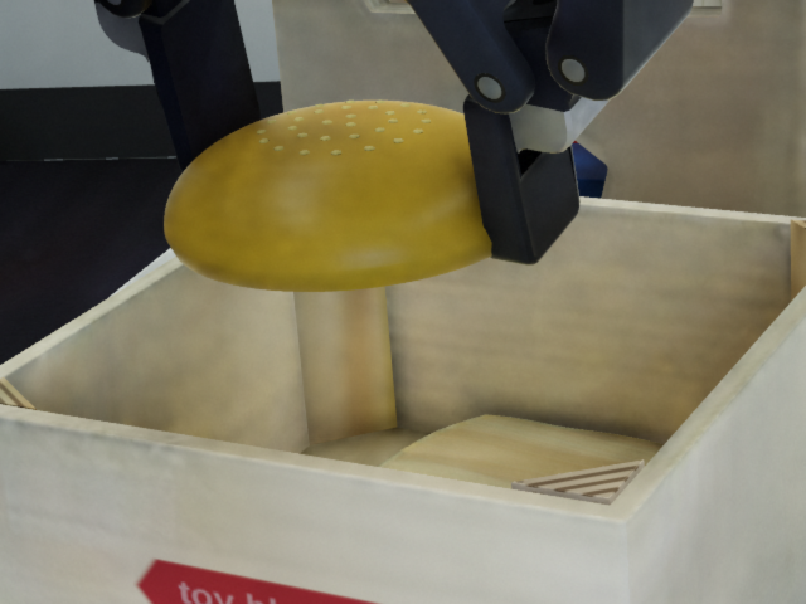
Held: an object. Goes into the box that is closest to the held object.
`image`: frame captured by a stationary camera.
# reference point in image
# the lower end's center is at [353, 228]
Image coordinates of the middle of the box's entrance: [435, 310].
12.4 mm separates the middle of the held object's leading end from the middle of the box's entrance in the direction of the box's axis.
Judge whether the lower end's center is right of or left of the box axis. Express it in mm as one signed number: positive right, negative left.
-13.9
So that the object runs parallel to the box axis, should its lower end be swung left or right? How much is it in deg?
0 degrees
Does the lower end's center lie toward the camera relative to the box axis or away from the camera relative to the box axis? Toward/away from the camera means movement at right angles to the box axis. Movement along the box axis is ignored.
away
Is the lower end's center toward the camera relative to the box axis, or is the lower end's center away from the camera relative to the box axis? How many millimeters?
away, 14.5 mm
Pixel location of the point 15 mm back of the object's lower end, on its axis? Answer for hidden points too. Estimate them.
[346, 153]
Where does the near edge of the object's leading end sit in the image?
[356, 295]
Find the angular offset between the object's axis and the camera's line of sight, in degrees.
70 degrees
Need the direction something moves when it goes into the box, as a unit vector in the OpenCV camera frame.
[0.08, 0.92, 0.37]
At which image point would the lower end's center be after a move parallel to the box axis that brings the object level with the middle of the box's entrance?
[359, 288]
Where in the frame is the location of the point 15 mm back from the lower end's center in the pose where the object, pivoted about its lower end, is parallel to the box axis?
[346, 153]
